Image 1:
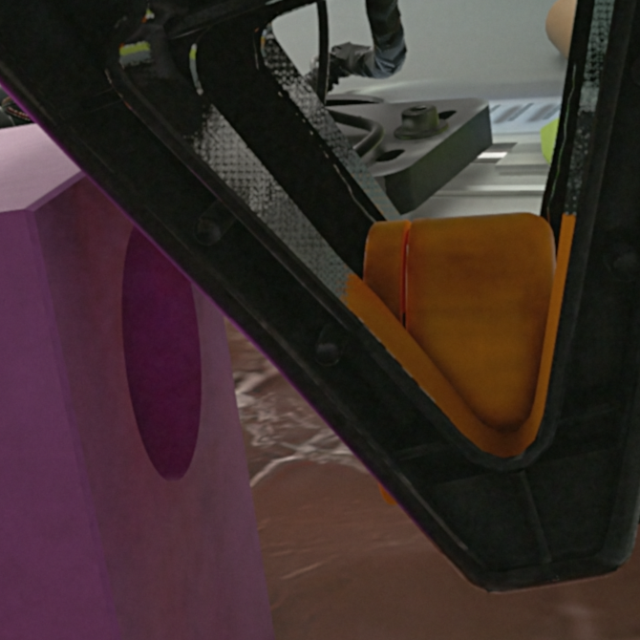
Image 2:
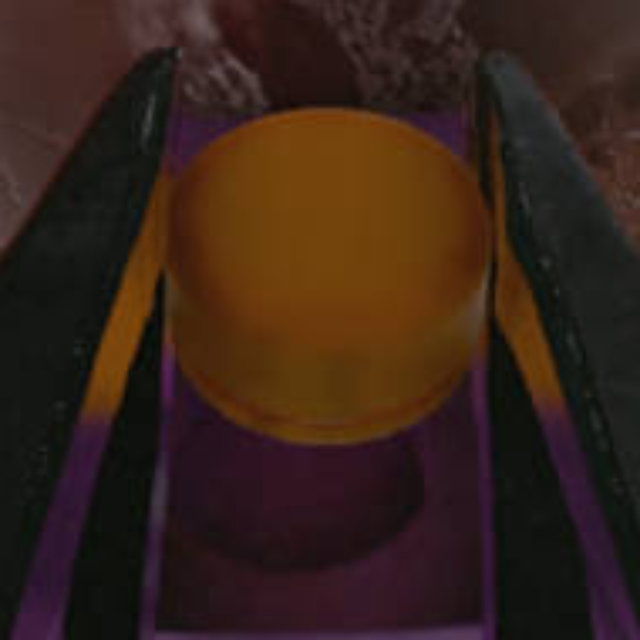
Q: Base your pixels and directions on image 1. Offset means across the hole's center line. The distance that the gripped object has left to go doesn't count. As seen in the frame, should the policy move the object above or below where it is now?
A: Above

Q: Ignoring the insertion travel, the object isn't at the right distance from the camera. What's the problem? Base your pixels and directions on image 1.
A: It's too close to the camera.

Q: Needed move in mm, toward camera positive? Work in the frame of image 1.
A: -2.3 mm

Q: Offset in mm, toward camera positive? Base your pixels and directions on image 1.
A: 2.3 mm
